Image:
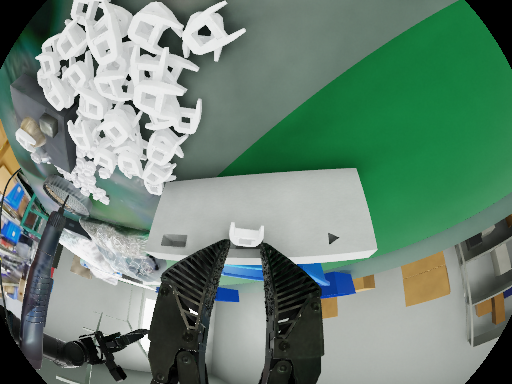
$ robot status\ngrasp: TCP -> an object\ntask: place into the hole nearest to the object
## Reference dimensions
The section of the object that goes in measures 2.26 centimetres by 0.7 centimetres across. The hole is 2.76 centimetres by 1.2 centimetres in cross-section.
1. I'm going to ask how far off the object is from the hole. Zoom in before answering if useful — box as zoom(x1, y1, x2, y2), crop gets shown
zoom(200, 200, 300, 300)
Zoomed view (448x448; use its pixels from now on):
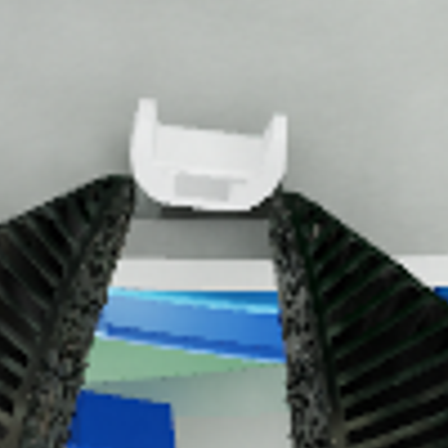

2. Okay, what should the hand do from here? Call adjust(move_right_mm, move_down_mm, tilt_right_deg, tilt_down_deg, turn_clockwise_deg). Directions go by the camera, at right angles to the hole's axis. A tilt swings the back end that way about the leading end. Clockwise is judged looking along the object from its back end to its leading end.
adjust(-0.3, -1.9, -16, -3, -2)

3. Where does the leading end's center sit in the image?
[201, 189]

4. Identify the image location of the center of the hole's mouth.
[206, 188]

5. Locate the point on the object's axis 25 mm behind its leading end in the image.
[209, 139]

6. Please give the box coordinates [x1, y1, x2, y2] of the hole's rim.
[128, 155, 284, 219]

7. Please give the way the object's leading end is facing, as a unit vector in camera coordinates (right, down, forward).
[-0.10, 0.53, 0.84]

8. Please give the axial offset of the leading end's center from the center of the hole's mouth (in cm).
0.46 cm

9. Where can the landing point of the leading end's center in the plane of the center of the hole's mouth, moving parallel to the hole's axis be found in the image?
[207, 198]

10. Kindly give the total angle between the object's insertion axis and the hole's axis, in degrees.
16°
